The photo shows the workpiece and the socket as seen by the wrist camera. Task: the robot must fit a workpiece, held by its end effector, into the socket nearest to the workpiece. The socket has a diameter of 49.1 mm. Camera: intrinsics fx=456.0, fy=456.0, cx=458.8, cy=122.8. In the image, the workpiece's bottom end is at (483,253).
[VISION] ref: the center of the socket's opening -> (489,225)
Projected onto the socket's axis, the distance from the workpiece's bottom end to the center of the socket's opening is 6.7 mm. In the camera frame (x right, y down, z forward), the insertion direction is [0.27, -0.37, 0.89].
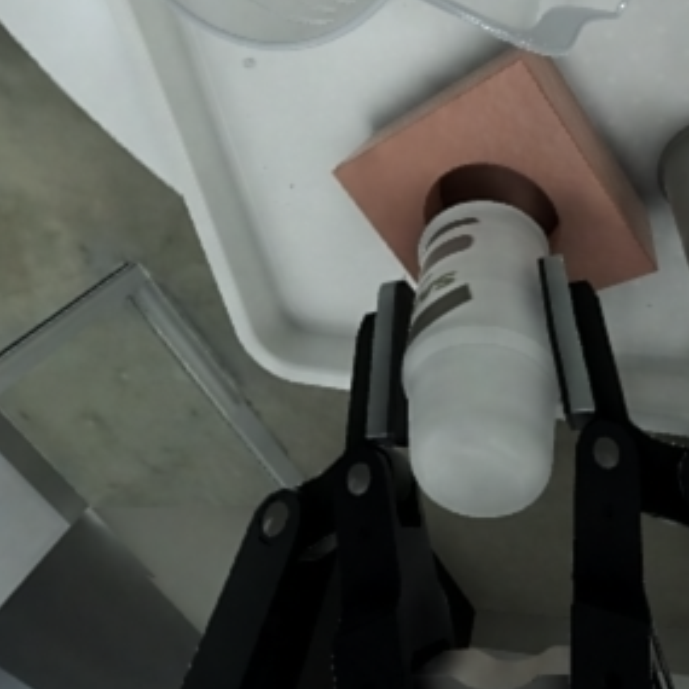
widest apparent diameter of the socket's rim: 141 px
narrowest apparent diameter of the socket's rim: 113 px
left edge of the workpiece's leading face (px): (422,237)
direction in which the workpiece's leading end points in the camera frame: [0.06, -0.39, 0.92]
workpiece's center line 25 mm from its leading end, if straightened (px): (465,305)
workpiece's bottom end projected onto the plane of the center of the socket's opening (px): (487,241)

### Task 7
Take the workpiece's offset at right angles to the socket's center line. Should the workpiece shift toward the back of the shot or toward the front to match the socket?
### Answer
Toward the front

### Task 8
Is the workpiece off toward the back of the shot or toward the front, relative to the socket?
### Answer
Toward the back
